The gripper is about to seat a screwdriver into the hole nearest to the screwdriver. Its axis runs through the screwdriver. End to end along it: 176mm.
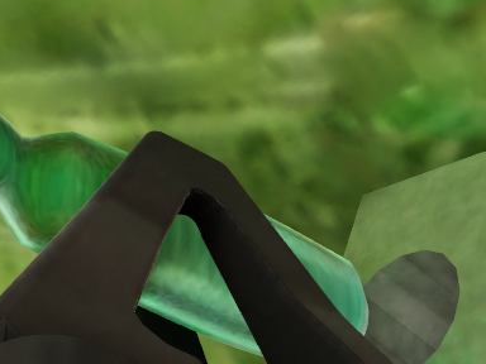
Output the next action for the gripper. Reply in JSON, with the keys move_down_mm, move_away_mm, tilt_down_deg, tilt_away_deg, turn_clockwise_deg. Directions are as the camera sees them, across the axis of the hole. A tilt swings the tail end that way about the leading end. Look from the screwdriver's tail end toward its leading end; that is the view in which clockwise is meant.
{"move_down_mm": -5.8, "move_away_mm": -1.1, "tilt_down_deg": -11, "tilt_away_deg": 2, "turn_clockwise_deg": 0}
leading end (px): (348, 327)
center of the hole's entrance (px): (395, 316)
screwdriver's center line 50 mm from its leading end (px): (69, 199)
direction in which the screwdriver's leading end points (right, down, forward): [0.88, 0.43, 0.17]
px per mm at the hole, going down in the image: 6.3
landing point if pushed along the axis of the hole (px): (370, 343)
